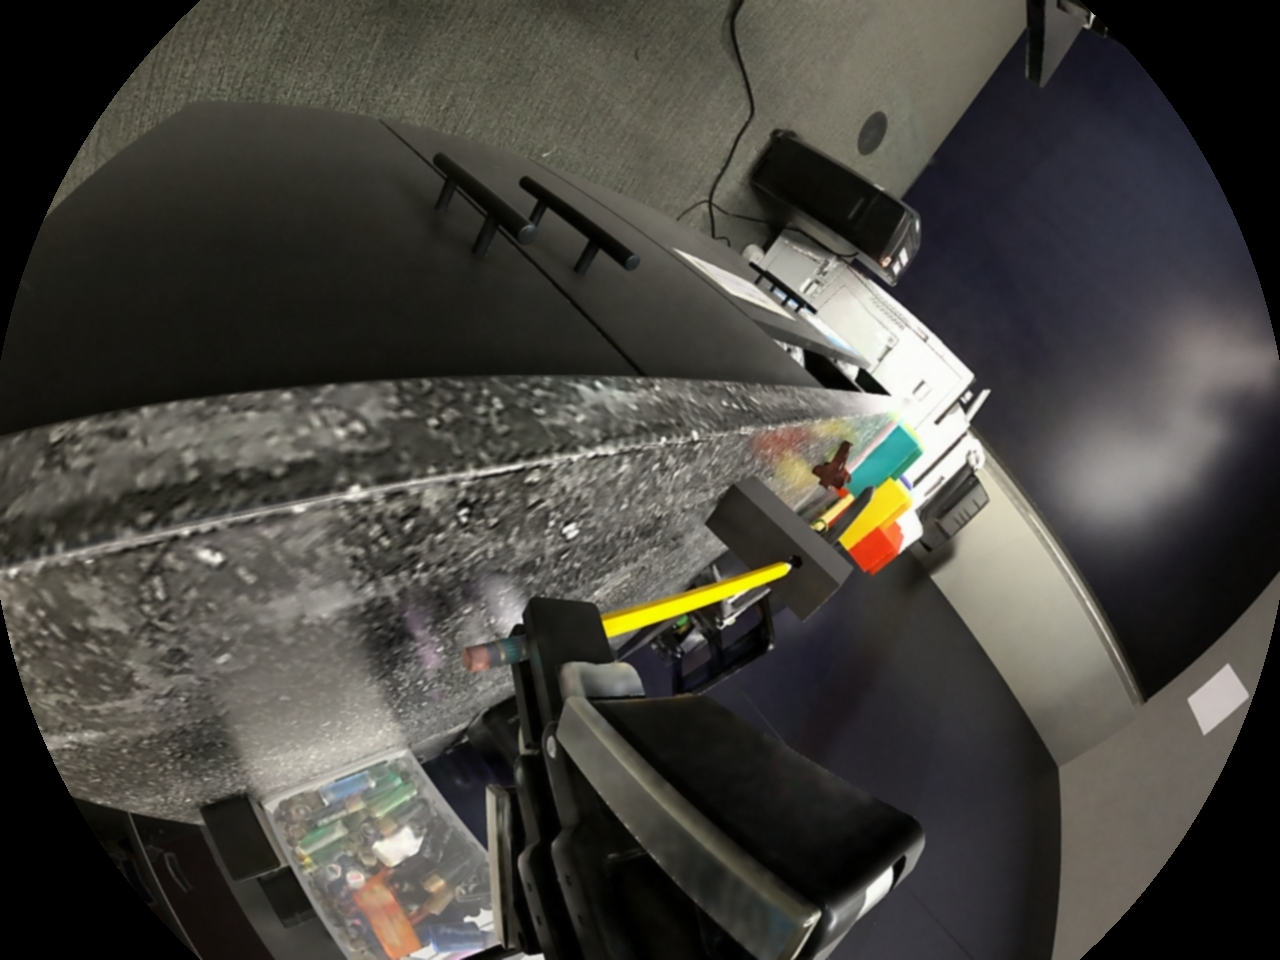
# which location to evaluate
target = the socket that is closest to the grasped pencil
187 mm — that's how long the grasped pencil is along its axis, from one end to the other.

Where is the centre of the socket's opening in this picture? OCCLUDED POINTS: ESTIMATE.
(796, 561)
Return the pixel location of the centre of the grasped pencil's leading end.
(790, 565)
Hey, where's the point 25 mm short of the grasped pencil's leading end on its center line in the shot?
(770, 573)
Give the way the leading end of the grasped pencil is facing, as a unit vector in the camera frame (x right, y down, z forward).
[0.69, 0.01, 0.73]
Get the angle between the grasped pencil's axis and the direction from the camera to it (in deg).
26
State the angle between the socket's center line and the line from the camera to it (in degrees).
28
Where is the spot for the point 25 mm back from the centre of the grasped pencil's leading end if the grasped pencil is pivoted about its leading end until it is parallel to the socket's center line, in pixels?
(772, 581)
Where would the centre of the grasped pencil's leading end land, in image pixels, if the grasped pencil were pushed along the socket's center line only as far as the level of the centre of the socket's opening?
(792, 563)
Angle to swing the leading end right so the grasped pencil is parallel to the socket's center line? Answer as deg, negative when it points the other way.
-4
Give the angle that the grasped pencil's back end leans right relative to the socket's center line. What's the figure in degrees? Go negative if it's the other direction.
-4
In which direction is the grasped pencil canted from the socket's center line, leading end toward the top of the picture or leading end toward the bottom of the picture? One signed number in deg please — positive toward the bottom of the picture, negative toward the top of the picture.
9
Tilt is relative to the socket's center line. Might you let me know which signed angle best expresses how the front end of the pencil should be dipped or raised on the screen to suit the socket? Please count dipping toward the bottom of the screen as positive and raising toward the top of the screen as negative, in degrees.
-9°
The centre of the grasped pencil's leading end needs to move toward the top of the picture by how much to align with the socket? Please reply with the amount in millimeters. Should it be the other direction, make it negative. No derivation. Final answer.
1
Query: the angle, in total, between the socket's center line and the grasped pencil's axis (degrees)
10
